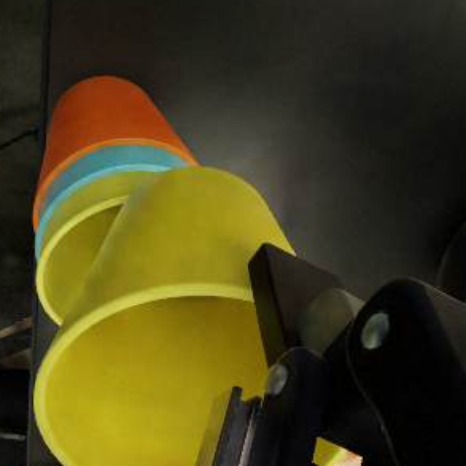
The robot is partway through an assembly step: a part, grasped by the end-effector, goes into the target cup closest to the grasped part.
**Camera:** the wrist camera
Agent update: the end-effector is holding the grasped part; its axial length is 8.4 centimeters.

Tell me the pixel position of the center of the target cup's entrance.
(139, 278)

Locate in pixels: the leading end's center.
(194, 236)

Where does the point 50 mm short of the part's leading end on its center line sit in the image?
(196, 327)

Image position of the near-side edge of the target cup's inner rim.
(114, 205)

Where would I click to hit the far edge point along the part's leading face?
(206, 298)

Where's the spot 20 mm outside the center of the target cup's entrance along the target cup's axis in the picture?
(148, 315)

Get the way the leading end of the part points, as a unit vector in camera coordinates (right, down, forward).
[0.01, -0.59, 0.81]

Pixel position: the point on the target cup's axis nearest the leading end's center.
(143, 295)

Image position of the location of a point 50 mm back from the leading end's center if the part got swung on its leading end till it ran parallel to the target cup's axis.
(231, 343)

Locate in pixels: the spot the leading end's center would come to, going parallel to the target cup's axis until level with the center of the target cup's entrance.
(188, 221)

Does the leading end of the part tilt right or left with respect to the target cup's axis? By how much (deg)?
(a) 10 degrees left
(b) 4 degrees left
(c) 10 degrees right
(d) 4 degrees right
c

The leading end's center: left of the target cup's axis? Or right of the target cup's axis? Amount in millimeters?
Right, 23.8 mm

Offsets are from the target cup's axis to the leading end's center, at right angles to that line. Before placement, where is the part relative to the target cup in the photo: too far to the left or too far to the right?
It's too far to the right.

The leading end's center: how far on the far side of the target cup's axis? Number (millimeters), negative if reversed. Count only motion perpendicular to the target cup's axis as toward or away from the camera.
-21.3

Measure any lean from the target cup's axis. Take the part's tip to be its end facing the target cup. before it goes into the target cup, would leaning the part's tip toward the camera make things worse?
no
